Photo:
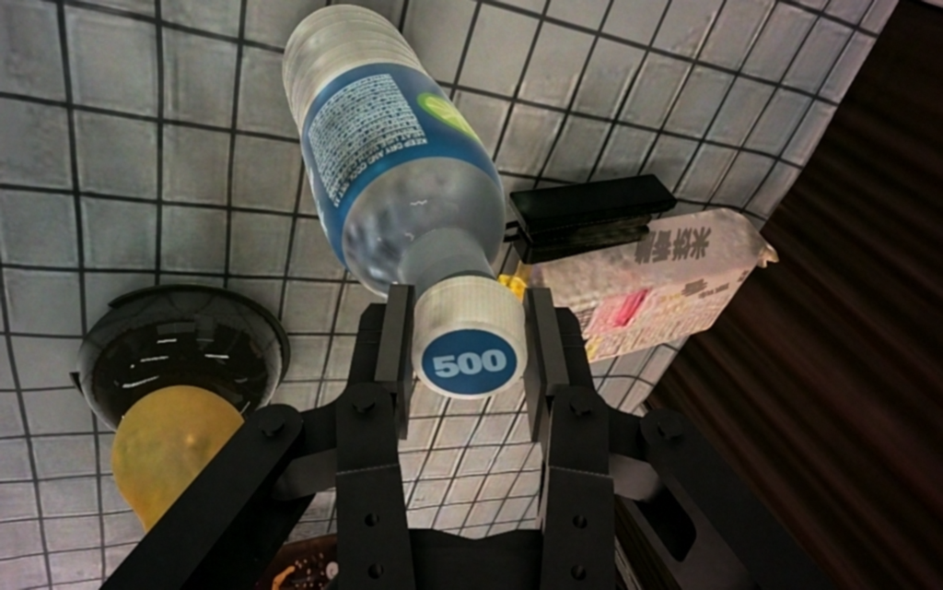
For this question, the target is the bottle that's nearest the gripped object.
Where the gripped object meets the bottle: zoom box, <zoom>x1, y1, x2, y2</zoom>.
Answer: <zoom>370, 220, 550, 400</zoom>
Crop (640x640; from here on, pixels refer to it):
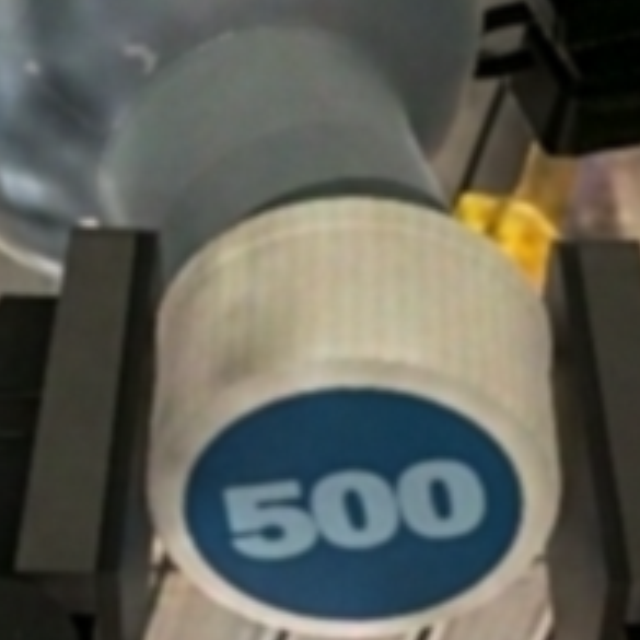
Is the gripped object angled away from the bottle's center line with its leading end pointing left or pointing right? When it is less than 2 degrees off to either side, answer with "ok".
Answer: Right
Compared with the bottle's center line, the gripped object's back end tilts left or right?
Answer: Left
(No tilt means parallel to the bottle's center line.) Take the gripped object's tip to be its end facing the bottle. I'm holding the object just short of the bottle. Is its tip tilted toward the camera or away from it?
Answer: Away from the camera.
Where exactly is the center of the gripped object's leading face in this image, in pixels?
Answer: [352, 351]
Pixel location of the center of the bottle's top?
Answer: [324, 301]
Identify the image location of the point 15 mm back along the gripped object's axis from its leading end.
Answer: [353, 489]
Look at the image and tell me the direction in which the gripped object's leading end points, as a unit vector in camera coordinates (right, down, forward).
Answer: [-0.01, -0.65, 0.76]
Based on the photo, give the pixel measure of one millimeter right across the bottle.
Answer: 12.4
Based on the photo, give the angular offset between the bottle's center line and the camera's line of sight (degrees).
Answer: 45 degrees
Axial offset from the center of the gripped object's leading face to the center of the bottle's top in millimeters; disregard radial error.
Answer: 6.3 mm
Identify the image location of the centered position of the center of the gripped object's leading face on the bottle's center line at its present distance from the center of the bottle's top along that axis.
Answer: [349, 351]
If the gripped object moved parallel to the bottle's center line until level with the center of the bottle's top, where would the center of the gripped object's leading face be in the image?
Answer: [327, 300]
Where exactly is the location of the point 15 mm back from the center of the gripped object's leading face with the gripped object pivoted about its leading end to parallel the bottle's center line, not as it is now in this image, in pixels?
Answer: [417, 483]
